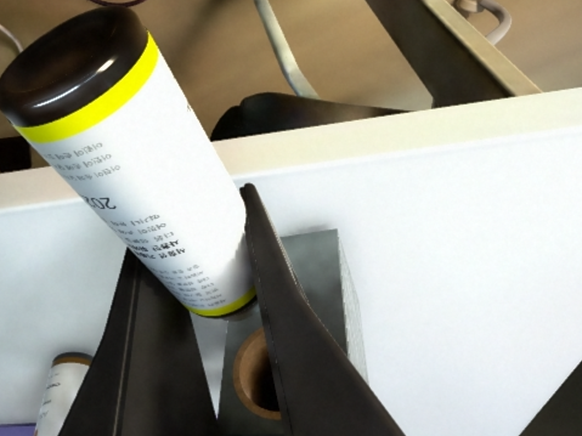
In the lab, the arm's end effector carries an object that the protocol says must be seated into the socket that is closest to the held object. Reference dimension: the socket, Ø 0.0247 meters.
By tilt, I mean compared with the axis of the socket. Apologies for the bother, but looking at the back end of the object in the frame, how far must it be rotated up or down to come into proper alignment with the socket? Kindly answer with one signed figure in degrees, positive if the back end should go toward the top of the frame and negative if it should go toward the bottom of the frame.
+3°
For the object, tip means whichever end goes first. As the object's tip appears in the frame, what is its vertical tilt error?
Tip tilted up
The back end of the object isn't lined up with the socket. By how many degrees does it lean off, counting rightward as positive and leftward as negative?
-2°
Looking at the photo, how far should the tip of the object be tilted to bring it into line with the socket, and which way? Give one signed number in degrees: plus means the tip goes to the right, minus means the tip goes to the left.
-2°
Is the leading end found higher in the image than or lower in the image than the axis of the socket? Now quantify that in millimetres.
Higher, 4.0 mm
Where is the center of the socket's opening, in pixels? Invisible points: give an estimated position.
(279, 367)
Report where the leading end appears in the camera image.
(238, 291)
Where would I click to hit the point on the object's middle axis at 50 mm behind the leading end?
(134, 150)
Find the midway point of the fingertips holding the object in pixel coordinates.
(206, 214)
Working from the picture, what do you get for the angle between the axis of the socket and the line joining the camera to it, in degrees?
28°
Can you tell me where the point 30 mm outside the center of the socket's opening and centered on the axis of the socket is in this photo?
(246, 315)
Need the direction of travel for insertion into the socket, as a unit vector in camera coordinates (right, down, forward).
[0.36, 0.67, 0.65]
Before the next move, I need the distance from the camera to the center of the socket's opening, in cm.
14.0 cm
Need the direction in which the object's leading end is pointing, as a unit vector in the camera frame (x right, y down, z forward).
[0.38, 0.62, 0.68]
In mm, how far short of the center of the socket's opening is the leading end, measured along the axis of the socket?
34.7 mm
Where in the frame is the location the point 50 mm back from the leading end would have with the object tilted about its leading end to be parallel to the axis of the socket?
(143, 137)
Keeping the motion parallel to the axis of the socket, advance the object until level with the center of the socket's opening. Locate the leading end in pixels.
(277, 354)
